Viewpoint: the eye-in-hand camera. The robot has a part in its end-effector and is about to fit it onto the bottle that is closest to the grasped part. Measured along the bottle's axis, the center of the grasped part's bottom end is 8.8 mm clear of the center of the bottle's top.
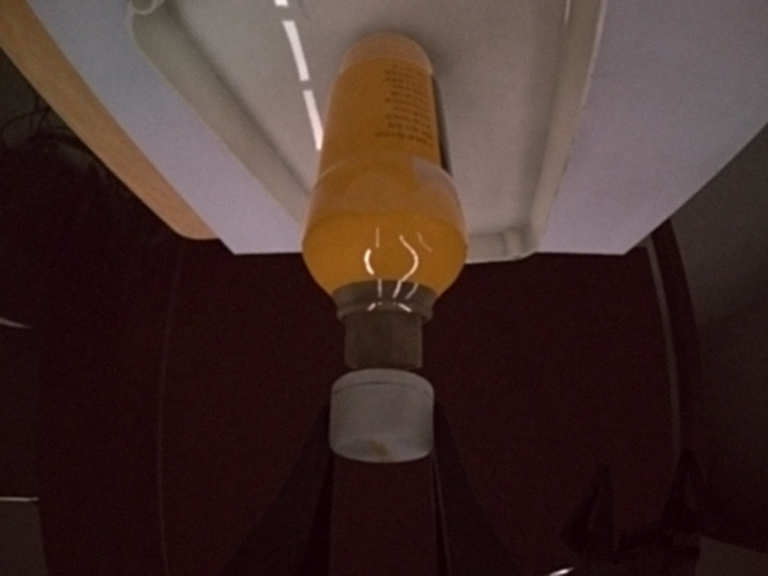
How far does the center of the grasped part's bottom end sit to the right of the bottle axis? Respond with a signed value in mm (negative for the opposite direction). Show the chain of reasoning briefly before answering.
Leading end at (382, 392), bottle at (384, 366)
Gap along the axis ≈ 8.8 mm
Pushed straight on, it lands at (382, 364)
Its miss has a component of 1.2 px to the left
Scale that way ≈ 3.11 px/mm
Offset = 1.2 / 3.11 = 0.4 mm
So: -0.4
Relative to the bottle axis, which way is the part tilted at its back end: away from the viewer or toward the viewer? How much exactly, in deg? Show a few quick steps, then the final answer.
If it were straight, the part would be seen about 88° from end-on
It's seen about 65° from end-on
Its back end leans 88 - 65 = 23° toward the viewer, so its leading end points away from the viewer
So: 23° toward
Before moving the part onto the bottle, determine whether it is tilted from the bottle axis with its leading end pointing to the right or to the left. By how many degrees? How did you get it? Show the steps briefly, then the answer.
Leading end at (382, 392)
10 mm back along its center line: (381, 422)
If it were straight, that would be at (382, 424)
The difference has a component of 0.5 px to the left
At about 3.31 px/mm, that's 0.5 / 3.31 = 0.2 mm
Its back end leans asin(0.2 / 10) = 1° that way, so its leading end points to the right
So: 1° right
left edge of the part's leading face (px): (332, 390)
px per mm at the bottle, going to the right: 3.0
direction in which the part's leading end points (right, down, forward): [0.02, -0.75, 0.66]
